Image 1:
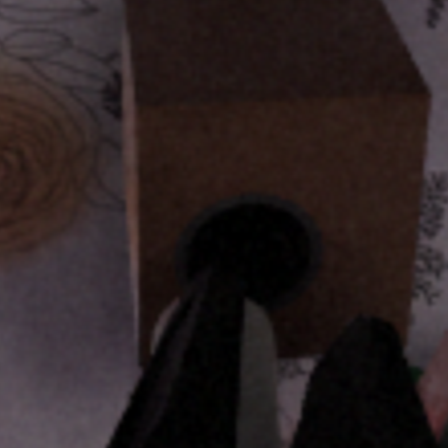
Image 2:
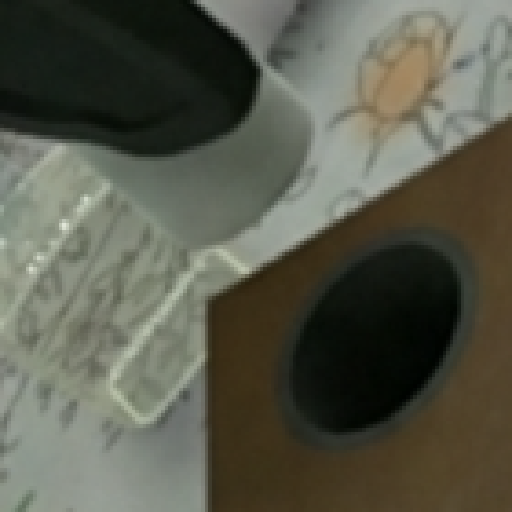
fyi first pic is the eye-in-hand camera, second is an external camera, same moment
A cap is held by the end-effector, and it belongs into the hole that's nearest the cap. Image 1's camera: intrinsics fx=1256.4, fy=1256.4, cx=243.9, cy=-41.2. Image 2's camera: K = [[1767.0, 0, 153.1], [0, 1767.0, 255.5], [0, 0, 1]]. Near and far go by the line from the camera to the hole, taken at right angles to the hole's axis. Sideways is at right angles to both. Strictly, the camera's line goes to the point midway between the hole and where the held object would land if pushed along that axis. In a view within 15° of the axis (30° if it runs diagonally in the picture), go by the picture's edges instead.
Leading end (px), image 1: (213, 335)
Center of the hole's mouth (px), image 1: (248, 257)
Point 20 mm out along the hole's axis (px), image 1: (270, 354)
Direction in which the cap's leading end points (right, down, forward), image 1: [-0.02, -0.39, 0.92]
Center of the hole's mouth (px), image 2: (373, 336)
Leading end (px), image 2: (245, 178)
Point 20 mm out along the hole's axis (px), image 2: (209, 211)
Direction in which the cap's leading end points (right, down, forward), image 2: [0.67, 0.59, 0.45]
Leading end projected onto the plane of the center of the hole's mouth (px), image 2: (368, 275)
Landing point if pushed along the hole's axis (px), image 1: (201, 259)

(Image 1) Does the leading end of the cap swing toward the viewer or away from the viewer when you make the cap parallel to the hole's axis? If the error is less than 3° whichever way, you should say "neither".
neither

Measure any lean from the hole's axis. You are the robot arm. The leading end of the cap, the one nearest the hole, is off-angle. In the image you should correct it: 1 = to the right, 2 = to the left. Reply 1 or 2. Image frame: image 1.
2

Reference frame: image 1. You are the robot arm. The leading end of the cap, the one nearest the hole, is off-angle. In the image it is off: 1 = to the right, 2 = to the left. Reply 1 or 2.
1

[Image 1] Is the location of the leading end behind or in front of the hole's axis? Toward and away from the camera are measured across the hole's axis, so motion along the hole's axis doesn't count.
In front

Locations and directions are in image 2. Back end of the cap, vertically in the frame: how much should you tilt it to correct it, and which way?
4°, down

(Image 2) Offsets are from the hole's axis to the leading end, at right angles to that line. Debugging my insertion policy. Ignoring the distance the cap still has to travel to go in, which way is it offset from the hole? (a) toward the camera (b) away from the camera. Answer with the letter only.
b

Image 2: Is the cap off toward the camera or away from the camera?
away from the camera
